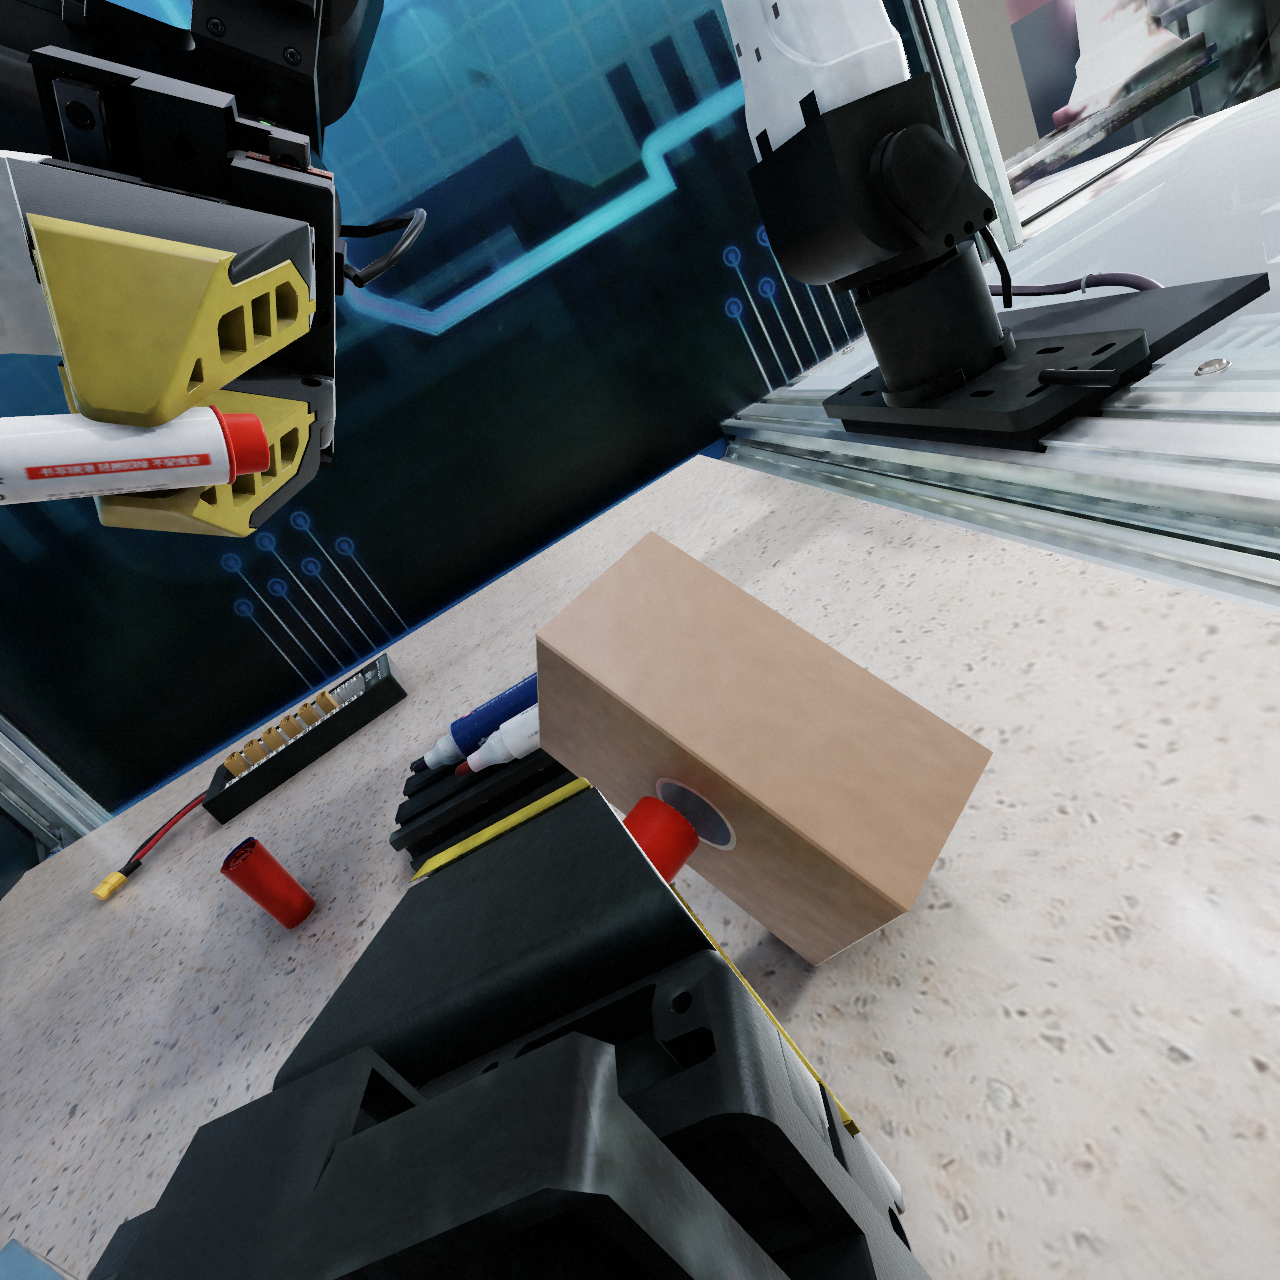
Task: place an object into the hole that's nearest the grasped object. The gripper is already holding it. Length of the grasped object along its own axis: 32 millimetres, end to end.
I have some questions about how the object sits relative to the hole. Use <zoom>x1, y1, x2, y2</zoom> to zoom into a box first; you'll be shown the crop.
<zoom>590, 690, 780, 880</zoom>
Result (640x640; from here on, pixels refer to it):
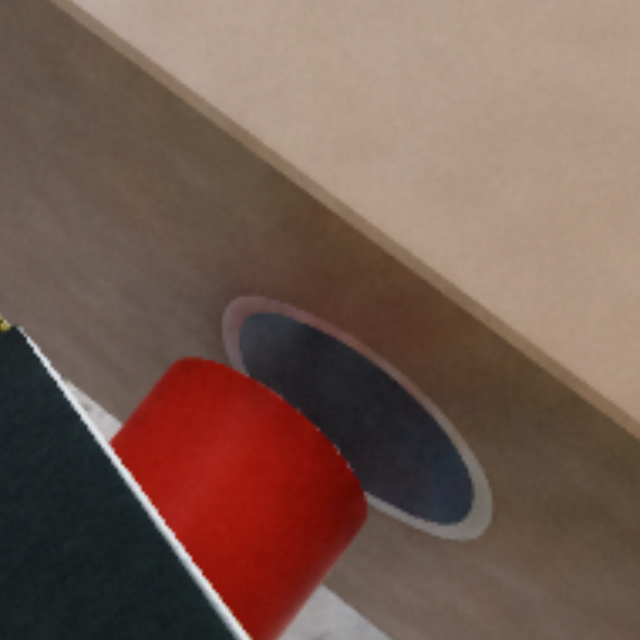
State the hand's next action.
Shift the object 3.3 mm right and 2.8 mm toward the camera. Then slide it straight in.
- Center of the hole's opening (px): [353, 419]
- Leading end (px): [267, 443]
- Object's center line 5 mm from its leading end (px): [220, 503]
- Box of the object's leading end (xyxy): [169, 355, 370, 529]
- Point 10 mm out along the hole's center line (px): [258, 541]
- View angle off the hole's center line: 67.9 deg
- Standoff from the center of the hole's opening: 3.8 mm
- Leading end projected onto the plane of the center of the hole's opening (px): [303, 398]
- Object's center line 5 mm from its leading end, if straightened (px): [219, 503]
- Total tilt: 1.0 deg
